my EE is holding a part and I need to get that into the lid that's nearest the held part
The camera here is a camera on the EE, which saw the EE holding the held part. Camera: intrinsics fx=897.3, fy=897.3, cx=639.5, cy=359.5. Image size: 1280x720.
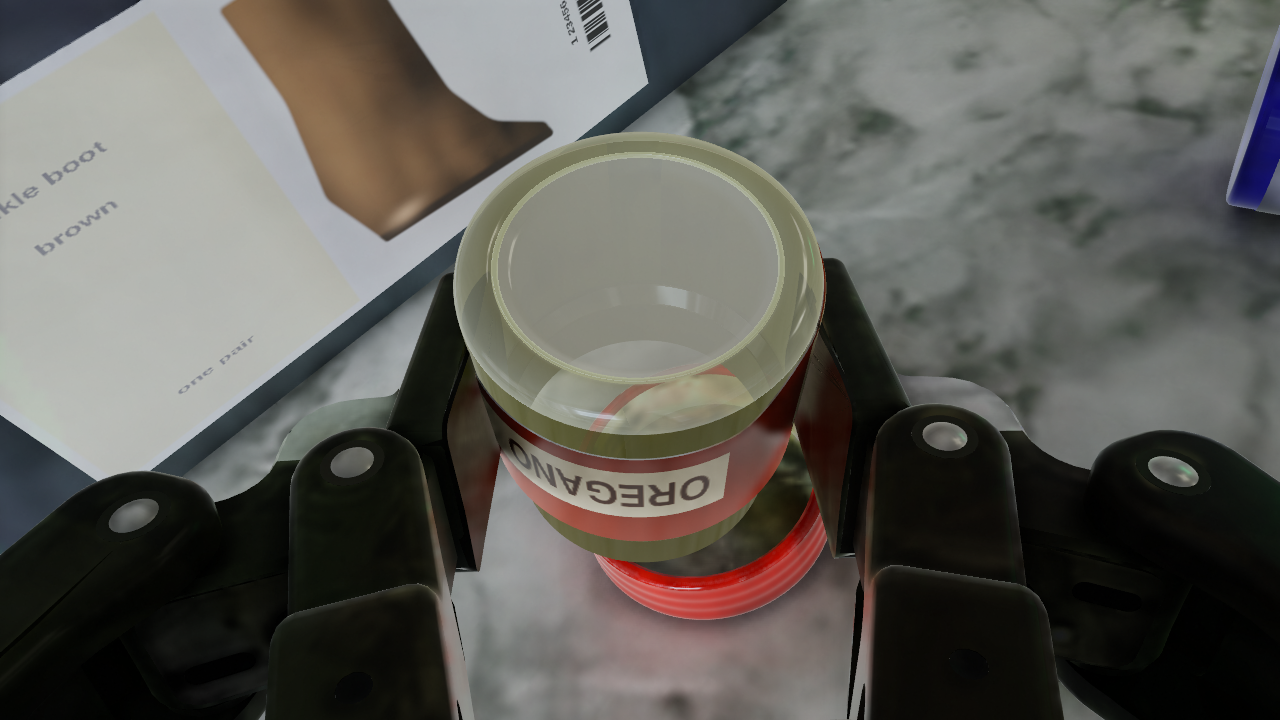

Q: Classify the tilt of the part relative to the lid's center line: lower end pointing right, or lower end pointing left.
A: left
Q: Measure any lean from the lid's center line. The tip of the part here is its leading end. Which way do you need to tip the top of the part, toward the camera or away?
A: away
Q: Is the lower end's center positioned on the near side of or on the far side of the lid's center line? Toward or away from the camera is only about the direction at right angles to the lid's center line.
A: far side
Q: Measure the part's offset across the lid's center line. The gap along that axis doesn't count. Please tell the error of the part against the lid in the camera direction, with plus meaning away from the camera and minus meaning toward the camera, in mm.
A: +2.4 mm
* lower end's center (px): [643, 443]
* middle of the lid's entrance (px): [696, 464]
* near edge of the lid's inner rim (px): [736, 570]
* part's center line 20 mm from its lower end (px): [641, 380]
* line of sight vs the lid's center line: 32°
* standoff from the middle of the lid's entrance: 7.8 mm
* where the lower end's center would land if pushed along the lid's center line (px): [653, 467]
